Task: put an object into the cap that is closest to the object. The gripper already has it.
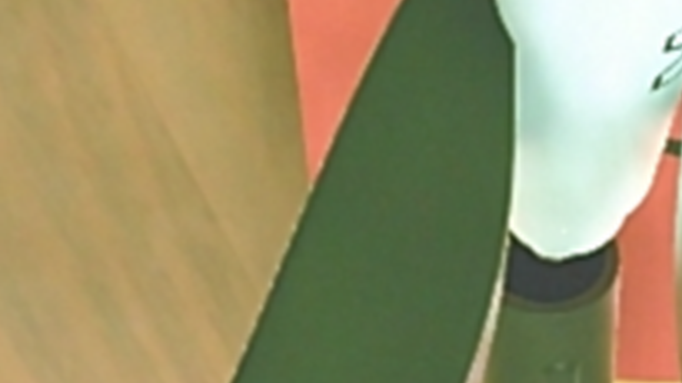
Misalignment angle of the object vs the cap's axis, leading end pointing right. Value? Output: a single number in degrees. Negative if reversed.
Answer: -3
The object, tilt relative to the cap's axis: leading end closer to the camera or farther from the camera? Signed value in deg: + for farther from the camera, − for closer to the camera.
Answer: +25
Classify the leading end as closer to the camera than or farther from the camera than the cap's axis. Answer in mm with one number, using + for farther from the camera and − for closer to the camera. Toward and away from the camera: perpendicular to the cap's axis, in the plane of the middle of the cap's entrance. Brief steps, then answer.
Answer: Leading end at (551, 244), cap at (546, 255)
Gap along the axis ≈ 3.9 mm
Pushed straight in, it lands at (551, 269)
Its miss has a component of 14.3 px closer to the camera
Scale that way ≈ 7.65 px/mm
Offset = 14.3 / 7.65 = 1.9 mm
Final answer: -1.9
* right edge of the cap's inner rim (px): (606, 256)
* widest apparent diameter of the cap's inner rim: 119 px
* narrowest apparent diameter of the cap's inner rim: 92 px
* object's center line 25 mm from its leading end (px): (568, 165)
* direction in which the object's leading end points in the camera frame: [0.01, 0.43, 0.90]
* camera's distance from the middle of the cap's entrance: 18.3 cm
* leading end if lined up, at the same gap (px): (546, 230)
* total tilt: 25°
